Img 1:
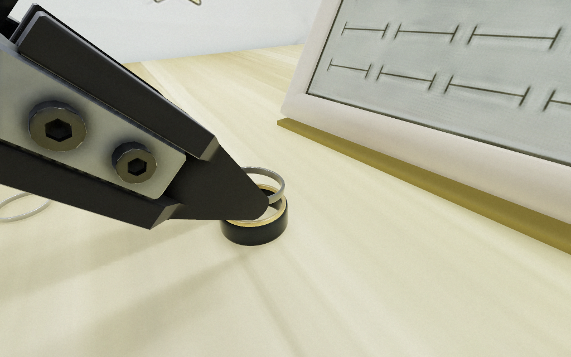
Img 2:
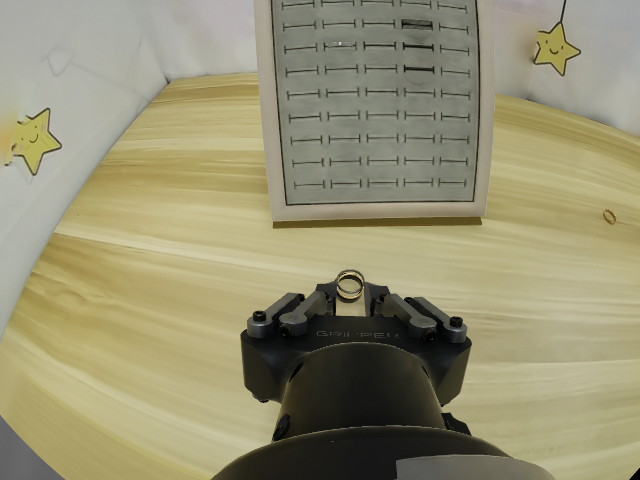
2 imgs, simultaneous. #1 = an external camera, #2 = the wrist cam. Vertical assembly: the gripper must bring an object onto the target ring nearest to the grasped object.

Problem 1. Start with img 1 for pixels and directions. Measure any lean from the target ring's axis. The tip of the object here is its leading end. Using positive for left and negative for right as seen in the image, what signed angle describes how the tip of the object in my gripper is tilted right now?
7°
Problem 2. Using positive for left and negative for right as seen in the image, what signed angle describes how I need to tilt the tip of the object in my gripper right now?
-7°
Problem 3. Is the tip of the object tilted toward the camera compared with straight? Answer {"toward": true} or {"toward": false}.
{"toward": true}
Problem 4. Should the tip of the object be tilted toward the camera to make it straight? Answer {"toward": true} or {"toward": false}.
{"toward": false}
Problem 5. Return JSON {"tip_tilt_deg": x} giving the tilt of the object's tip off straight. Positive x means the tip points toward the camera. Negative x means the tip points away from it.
{"tip_tilt_deg": 2}
